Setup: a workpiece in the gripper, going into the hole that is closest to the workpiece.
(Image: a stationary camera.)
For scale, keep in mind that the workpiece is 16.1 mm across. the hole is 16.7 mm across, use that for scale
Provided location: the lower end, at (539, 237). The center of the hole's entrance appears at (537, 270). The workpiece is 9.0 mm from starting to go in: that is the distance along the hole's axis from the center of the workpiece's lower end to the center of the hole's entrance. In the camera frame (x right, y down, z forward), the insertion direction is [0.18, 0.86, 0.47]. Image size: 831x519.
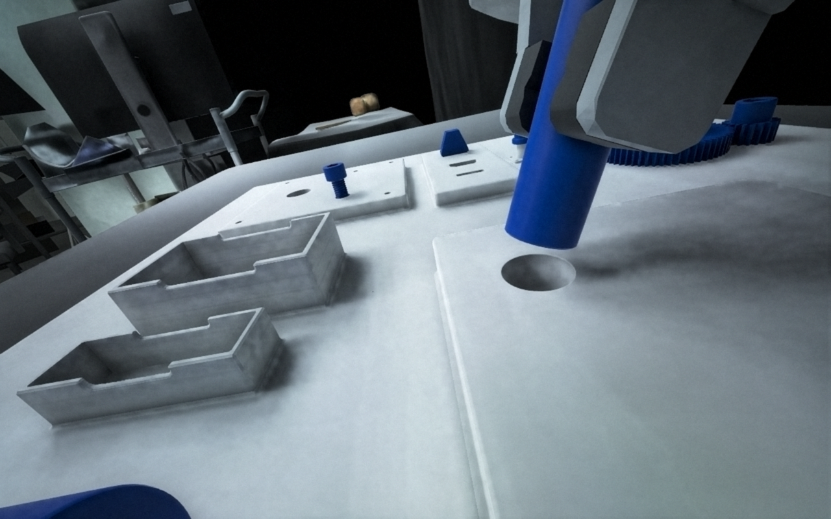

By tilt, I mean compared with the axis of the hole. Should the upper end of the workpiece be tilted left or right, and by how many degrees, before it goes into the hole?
Left, 15 degrees
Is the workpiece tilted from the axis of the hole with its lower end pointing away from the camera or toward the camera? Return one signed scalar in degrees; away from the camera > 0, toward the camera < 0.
-13
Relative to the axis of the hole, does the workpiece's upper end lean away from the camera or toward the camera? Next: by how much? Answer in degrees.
Away, 13 degrees
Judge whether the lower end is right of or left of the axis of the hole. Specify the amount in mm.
Right, 0.4 mm
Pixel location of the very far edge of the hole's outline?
(537, 253)
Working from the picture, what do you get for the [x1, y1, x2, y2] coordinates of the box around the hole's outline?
[501, 253, 575, 290]
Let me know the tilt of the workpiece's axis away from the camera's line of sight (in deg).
77 degrees
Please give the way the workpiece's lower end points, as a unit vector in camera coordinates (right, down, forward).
[-0.14, 0.92, 0.37]
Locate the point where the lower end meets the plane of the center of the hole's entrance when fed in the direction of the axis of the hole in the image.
(538, 270)
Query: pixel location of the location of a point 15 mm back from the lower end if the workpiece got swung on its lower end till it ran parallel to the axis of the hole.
(539, 173)
